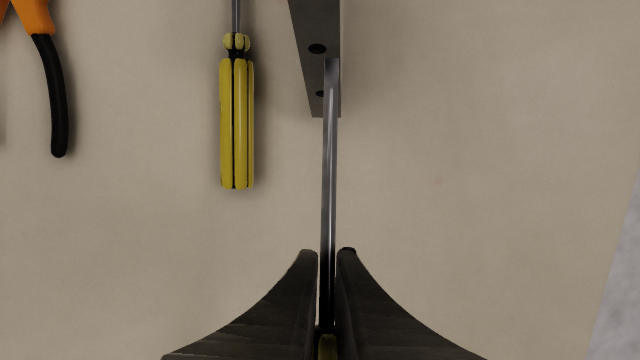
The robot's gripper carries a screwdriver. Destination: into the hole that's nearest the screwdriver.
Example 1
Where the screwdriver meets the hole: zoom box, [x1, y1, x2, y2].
[240, 0, 380, 140]
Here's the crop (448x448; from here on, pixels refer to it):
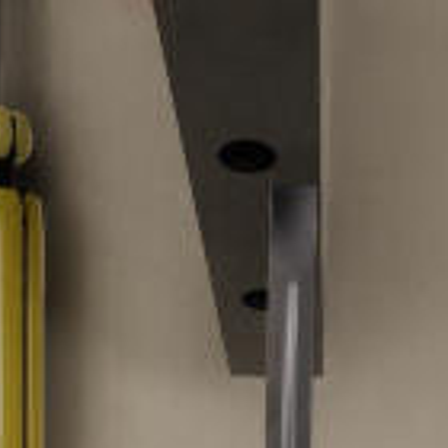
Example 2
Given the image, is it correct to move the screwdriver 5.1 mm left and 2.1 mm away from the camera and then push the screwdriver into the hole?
No. Swing the screwdriver's tail end 7° towards the camera, pivoting on its leading end. Then make that move, and slide it straight in.
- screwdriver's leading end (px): [293, 187]
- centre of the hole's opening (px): [247, 156]
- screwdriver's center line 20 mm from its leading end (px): [289, 367]
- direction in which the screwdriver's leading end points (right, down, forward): [0.02, -0.99, 0.10]
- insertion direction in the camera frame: [0.04, -0.98, 0.22]
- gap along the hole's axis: 4.9 mm
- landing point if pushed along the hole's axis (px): [294, 147]
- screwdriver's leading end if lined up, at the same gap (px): [246, 196]
